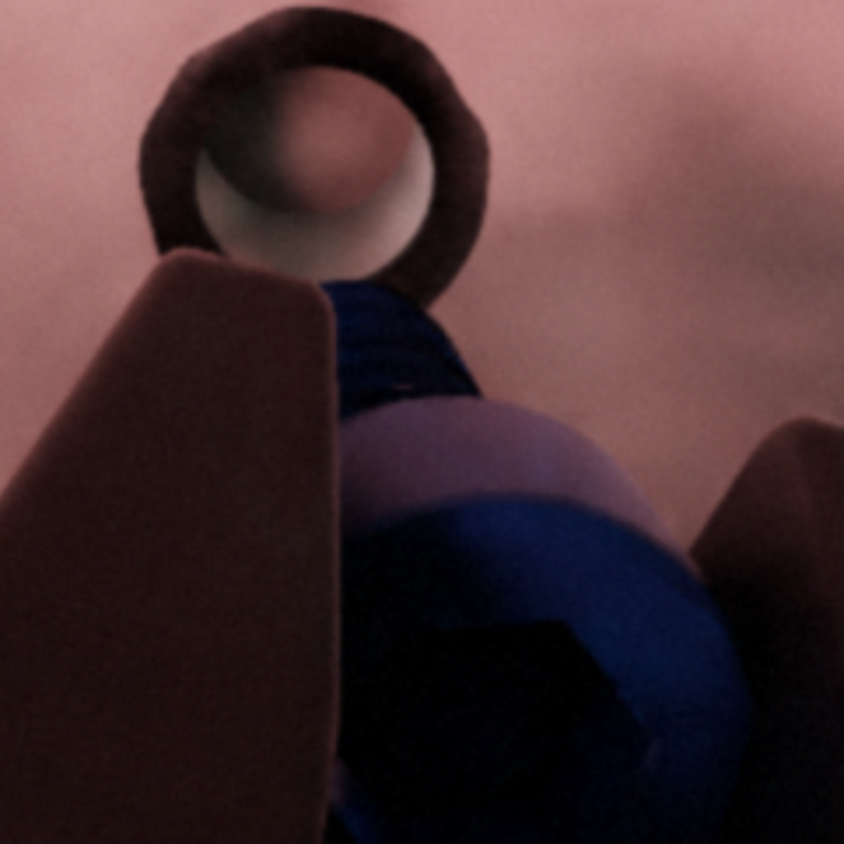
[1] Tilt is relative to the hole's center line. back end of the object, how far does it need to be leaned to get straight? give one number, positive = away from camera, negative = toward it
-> +3°
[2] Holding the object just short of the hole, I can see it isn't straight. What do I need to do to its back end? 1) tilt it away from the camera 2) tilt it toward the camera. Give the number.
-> 1
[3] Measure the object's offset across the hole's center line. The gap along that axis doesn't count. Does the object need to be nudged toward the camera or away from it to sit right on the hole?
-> Toward it
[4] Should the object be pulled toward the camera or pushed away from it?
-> pulled
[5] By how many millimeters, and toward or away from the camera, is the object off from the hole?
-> 2.5 mm away from the camera.
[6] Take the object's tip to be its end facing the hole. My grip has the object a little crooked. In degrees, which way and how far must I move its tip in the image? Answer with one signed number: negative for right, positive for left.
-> -5°
